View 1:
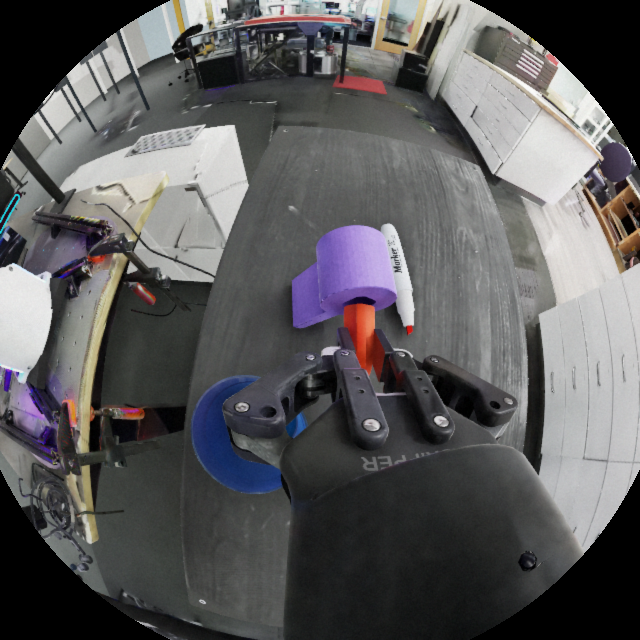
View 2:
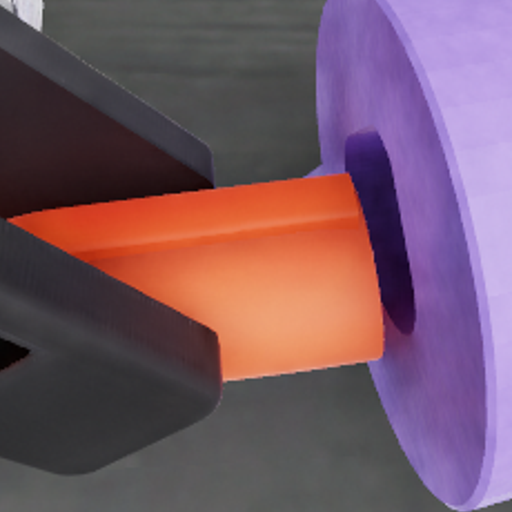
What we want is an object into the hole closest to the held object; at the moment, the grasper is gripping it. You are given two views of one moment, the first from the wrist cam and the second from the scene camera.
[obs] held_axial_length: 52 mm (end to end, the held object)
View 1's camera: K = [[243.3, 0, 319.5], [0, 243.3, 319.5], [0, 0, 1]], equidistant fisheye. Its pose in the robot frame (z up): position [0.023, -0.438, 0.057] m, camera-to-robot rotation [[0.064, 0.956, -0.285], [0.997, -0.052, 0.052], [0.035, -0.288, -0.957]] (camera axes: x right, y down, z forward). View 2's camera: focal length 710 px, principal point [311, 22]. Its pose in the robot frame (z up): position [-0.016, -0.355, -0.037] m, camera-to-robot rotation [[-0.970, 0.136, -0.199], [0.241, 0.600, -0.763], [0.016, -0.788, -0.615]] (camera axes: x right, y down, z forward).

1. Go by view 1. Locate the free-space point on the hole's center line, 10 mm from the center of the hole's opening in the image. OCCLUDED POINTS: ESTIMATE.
[360, 316]
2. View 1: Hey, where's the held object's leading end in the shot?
[359, 307]
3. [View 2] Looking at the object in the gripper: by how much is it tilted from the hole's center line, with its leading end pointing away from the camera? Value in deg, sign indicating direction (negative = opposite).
-4
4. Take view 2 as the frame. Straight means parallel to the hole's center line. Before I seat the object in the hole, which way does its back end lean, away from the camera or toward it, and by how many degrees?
Away from the camera, by 4 degrees.
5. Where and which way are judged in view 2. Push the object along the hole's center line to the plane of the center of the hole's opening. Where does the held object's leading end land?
[375, 252]
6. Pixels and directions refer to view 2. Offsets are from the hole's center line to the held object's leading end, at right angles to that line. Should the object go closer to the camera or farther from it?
Closer
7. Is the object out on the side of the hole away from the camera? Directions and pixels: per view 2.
Yes
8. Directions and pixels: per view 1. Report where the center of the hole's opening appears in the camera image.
[359, 303]
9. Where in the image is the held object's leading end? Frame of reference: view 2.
[362, 255]
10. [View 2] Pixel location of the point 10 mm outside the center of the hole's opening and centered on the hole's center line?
[289, 238]
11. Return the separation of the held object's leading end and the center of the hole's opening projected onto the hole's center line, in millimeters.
1.5 mm
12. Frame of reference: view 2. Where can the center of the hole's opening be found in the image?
[375, 221]
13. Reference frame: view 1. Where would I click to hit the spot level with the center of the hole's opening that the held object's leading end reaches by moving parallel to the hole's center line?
[359, 305]
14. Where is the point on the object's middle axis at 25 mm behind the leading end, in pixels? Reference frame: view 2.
[144, 284]
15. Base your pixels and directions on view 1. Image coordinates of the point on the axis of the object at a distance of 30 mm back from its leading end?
[359, 347]
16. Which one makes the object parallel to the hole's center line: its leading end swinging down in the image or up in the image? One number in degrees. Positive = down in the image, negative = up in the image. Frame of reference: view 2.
-4
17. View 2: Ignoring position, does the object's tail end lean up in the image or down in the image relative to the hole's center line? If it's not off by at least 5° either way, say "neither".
neither
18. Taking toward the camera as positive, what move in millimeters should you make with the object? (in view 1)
4.8 mm
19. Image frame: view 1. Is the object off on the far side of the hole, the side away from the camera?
Yes
